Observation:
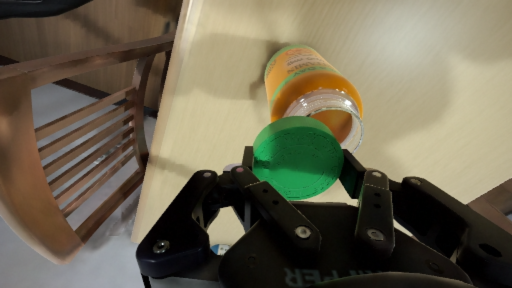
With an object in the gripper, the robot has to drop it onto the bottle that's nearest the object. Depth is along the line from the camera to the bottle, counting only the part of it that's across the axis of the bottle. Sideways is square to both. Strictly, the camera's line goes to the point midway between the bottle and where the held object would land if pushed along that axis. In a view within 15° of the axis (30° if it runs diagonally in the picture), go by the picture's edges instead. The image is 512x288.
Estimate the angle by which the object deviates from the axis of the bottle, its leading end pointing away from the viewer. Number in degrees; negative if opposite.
4
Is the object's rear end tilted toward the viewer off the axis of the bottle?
Yes
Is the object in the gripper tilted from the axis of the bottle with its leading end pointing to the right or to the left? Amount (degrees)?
1° left
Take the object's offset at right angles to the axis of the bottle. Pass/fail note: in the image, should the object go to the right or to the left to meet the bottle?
To the right
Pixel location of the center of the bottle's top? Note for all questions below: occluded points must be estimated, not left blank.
(326, 140)
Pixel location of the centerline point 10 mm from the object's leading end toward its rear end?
(295, 162)
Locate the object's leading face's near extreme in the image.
(277, 119)
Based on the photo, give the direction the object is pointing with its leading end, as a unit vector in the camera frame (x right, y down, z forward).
[0.00, -0.52, 0.86]
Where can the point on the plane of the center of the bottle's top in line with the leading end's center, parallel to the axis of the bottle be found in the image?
(291, 149)
